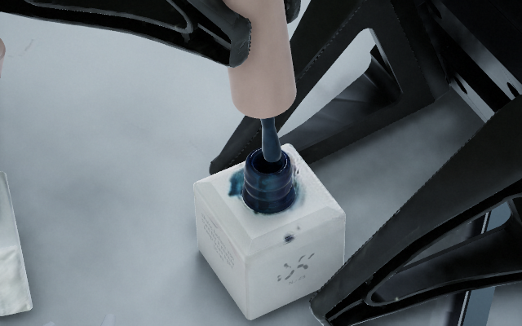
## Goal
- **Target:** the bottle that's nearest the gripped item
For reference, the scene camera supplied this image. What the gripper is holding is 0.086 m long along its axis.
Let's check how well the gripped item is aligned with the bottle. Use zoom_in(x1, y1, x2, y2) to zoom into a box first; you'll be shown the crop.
zoom_in(210, 70, 340, 200)
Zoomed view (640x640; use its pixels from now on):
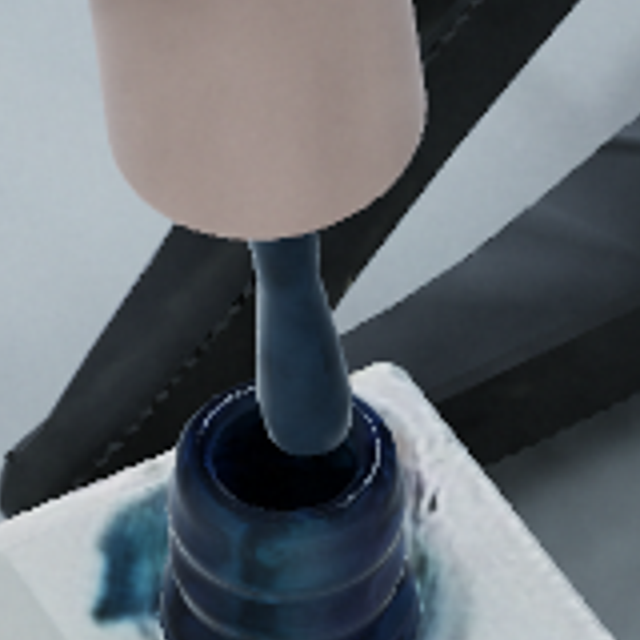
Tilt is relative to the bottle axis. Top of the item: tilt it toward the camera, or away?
Away
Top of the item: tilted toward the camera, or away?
Toward
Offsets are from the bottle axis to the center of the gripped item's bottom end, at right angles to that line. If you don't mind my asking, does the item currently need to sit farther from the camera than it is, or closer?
farther
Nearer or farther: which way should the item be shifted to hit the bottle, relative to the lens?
Farther
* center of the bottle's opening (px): (285, 448)
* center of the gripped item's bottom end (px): (310, 434)
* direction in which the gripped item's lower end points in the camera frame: [0.09, 0.61, 0.79]
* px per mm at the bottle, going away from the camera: 14.5
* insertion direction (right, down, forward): [0.02, 0.67, 0.74]
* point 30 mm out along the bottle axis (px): (276, 28)
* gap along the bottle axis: 3 mm
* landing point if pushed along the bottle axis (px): (311, 471)
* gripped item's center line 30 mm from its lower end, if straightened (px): (302, 10)
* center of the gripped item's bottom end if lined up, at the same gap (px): (285, 411)
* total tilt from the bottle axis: 6°
